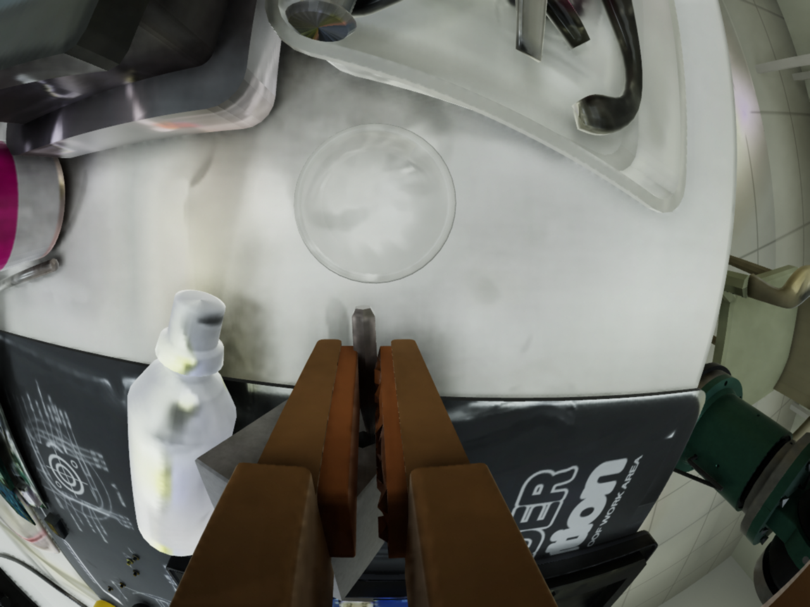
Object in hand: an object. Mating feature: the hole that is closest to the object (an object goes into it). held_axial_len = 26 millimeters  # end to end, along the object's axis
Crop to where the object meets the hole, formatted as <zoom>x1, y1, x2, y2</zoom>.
<zoom>270, 290, 450, 470</zoom>
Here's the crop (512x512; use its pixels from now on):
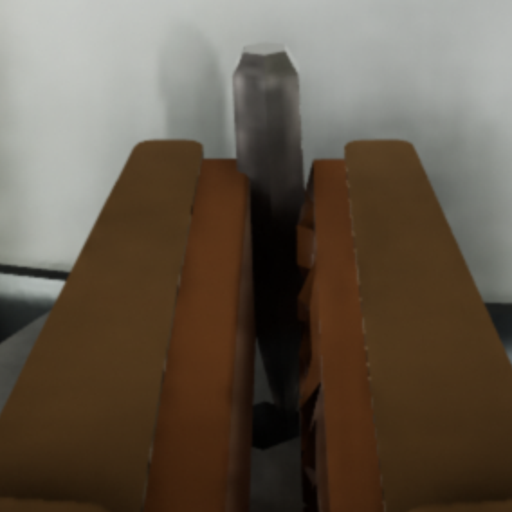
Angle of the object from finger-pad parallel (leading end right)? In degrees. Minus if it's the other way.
1.8
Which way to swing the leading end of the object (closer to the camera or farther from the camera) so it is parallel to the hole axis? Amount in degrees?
0.2° farther
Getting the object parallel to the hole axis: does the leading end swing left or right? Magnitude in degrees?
0.5° left
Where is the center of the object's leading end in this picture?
(286, 416)
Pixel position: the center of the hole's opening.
(263, 425)
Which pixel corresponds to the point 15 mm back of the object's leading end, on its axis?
(274, 222)
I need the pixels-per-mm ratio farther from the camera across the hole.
8.5
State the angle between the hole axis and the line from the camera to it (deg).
53.0
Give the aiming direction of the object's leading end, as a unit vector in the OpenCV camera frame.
[0.01, 0.96, 0.26]
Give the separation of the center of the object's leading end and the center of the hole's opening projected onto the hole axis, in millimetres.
0.6
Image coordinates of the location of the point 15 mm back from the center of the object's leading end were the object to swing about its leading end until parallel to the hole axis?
(276, 222)
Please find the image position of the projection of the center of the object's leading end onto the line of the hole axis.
(263, 417)
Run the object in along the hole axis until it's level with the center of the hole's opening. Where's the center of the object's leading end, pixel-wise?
(287, 423)
